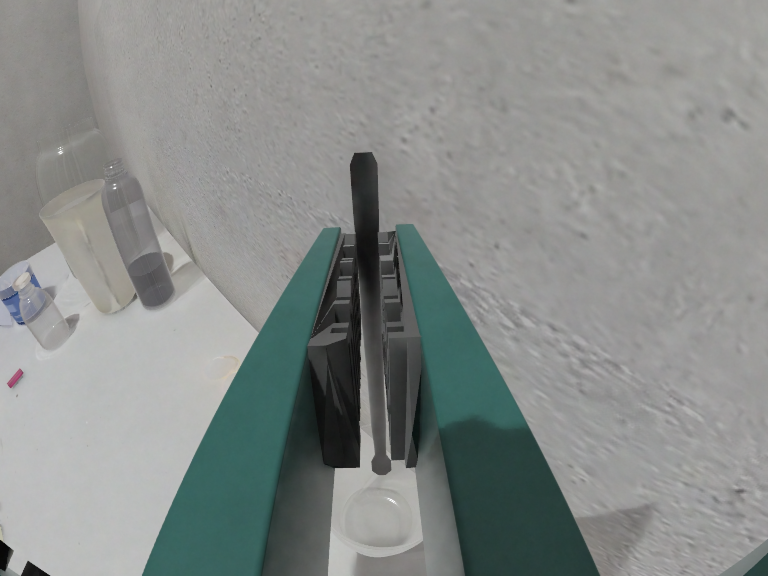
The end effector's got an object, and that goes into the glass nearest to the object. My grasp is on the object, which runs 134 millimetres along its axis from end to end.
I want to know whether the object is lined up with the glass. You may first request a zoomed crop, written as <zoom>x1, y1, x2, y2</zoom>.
<zoom>260, 296, 540, 576</zoom>
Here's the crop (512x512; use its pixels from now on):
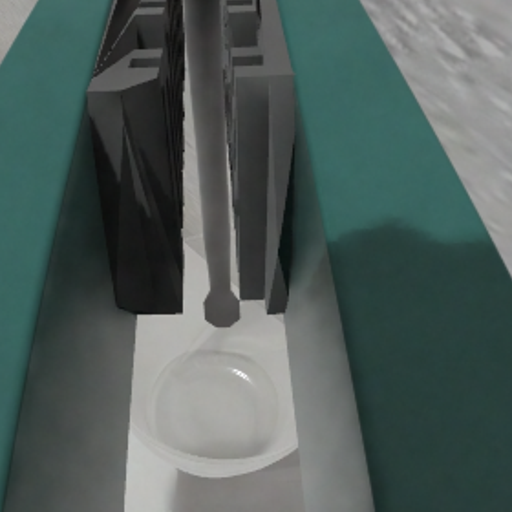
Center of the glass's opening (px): [226, 341]
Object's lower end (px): [223, 326]
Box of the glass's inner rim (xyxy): [101, 237, 347, 458]
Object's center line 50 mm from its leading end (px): [215, 209]
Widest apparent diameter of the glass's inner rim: 246 px
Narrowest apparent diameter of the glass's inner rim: 220 px
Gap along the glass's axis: 0.013 m
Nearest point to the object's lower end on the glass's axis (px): [227, 326]
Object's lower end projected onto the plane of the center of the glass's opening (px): [221, 341]
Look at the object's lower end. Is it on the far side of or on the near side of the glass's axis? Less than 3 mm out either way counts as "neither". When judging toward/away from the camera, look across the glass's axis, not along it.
neither
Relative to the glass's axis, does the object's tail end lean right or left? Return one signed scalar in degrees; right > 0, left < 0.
-4
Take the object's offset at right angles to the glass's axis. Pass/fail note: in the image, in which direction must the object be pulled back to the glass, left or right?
Right
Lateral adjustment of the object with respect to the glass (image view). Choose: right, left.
Right
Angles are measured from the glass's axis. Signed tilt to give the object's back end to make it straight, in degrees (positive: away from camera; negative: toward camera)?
-7°
